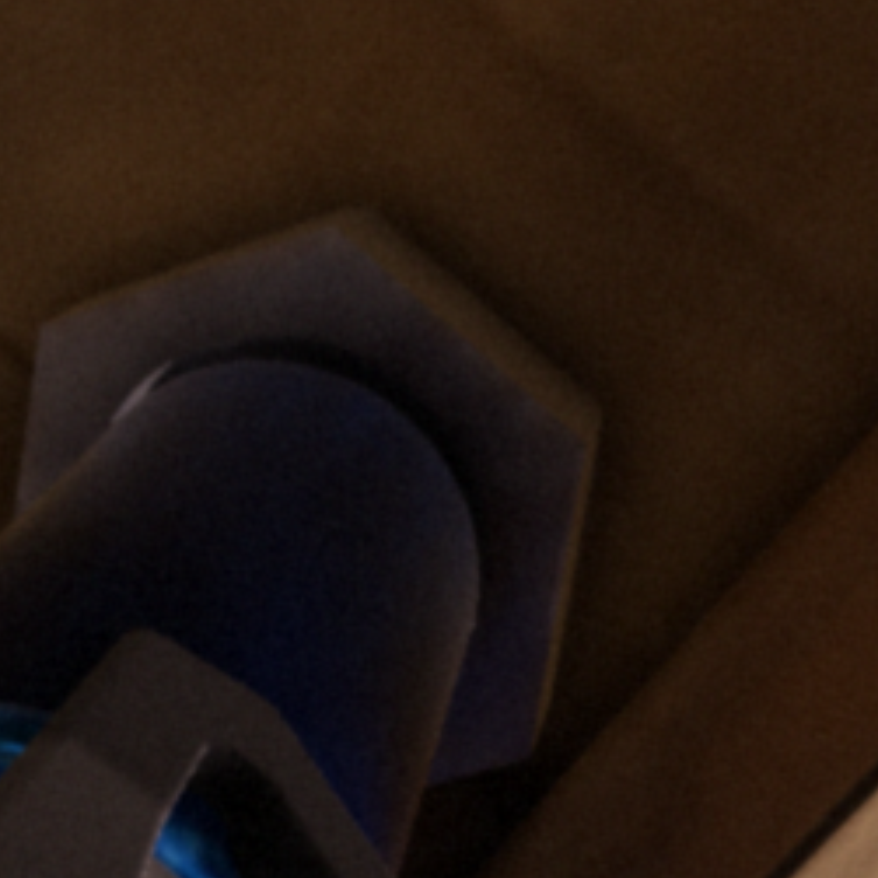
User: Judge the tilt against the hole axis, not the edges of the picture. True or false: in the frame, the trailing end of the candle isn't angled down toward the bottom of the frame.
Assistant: False
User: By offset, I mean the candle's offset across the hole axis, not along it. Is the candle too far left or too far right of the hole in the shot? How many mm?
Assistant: Right, 1.2 mm
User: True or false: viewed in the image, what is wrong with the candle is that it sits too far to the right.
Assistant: True
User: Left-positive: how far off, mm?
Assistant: -1.2 mm
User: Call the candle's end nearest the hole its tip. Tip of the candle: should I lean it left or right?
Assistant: Right.
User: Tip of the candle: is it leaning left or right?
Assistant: Left.
